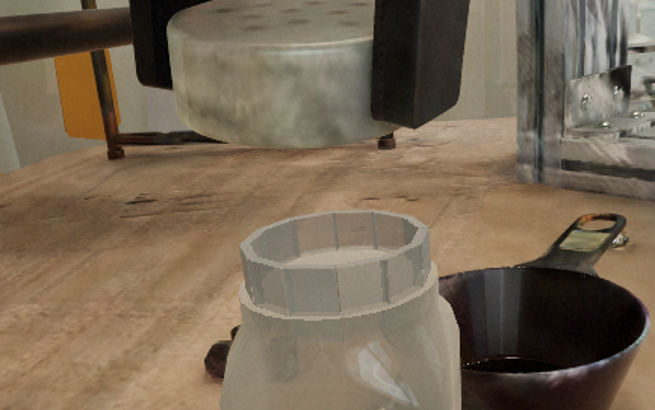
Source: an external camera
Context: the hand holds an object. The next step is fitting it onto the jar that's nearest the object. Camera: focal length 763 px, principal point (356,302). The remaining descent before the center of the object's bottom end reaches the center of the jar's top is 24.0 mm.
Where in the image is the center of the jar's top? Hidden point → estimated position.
(334,235)

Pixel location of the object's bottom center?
(298,109)

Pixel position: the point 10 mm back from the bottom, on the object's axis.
(296,49)

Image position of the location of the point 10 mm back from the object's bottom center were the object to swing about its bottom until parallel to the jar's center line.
(291,48)

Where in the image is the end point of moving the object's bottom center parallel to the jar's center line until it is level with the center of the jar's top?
(313,242)

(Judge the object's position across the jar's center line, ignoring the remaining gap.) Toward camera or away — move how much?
2.5 mm away from the camera.

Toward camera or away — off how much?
2.5 mm toward the camera.

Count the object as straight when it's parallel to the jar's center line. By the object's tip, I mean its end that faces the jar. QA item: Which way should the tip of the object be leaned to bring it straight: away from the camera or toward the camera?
The tip should be leaned 10° toward the camera.

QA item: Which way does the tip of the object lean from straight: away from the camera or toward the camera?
The tip leans 10° away from the camera.
